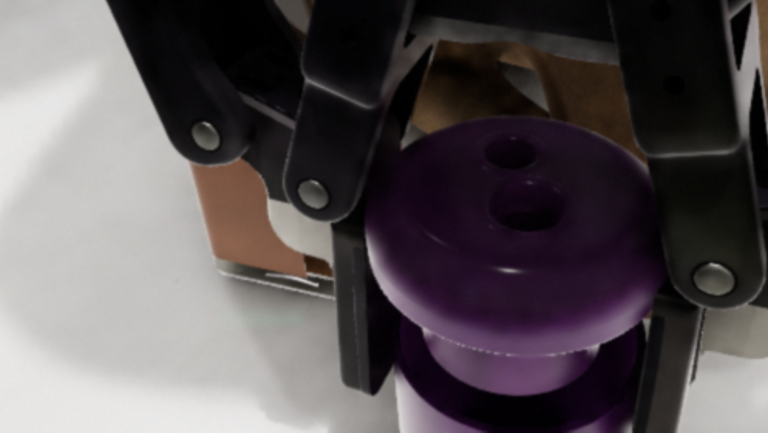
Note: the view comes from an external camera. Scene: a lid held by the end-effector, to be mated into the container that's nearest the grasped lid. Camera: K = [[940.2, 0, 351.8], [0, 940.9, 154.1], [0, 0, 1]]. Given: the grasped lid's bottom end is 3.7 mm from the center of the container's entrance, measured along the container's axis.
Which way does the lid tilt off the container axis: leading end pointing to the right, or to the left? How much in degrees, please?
1° left

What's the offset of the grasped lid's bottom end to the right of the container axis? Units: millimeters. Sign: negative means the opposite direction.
-1.0

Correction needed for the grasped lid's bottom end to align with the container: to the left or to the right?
Right

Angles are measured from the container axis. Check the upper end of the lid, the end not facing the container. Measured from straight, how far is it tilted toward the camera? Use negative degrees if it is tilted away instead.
-4°

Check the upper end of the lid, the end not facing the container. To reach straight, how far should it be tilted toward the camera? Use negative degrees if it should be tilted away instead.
4°

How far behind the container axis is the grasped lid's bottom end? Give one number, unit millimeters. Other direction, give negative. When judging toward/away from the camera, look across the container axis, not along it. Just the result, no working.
-2.6
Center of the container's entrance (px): [516, 328]
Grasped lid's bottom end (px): [510, 325]
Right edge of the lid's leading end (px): [600, 332]
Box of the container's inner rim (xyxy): [400, 245, 636, 429]
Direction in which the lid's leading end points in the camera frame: [0.05, 0.81, 0.59]
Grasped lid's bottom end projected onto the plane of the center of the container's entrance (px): [509, 339]
